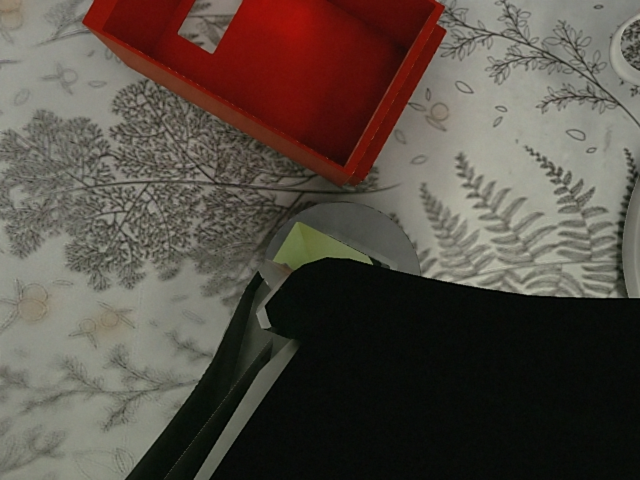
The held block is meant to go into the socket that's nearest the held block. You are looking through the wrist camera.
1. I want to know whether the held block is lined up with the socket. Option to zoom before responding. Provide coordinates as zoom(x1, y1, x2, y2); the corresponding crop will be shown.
zoom(150, 110, 440, 400)
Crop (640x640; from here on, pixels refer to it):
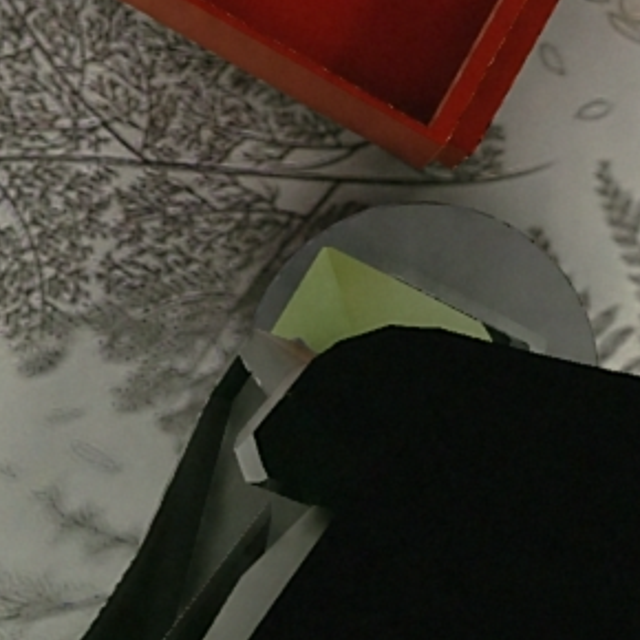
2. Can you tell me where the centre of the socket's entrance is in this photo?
(422, 381)
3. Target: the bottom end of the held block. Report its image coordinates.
(357, 359)
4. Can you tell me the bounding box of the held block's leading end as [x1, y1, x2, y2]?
[229, 241, 483, 462]
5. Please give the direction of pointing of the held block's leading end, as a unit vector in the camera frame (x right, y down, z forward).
[-0.17, -0.41, 0.90]
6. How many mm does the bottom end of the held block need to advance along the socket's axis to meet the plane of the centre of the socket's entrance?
Hard to tell when looking along the axis: about 10 to 25 mm. A look from the side would settle it.
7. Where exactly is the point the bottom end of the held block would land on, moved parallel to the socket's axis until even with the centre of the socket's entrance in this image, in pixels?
(353, 344)
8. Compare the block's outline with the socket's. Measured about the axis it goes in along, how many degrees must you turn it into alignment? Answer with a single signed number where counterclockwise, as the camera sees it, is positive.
+2 degrees
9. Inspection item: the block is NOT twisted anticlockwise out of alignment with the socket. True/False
True
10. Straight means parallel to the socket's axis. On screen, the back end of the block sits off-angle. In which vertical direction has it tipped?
Down
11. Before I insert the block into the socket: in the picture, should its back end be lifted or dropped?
Lifted
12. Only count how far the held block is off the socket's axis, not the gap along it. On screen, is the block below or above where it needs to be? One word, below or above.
above
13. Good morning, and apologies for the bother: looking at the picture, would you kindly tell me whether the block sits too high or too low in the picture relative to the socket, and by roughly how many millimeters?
Too high, by 6.0 mm
